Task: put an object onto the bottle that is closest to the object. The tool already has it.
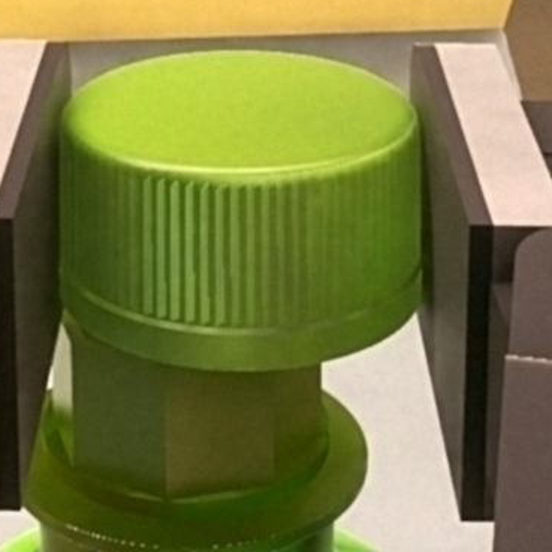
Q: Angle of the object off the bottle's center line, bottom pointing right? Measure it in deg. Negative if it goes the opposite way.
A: 0

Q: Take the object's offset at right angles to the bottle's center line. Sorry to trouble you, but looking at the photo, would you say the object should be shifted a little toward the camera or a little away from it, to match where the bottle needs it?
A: away

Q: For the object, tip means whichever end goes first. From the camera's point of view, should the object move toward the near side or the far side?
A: Toward the far side.

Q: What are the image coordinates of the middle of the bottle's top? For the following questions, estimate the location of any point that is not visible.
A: (185,303)

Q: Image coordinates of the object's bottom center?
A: (239,283)

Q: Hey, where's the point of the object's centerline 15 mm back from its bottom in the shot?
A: (238,113)

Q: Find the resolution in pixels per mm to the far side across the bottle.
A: 5.1

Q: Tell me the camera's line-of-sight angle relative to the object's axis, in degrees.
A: 65 degrees

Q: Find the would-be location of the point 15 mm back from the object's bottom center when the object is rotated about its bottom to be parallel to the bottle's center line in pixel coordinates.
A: (239,113)

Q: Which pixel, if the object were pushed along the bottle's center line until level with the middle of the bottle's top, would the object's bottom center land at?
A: (240,370)
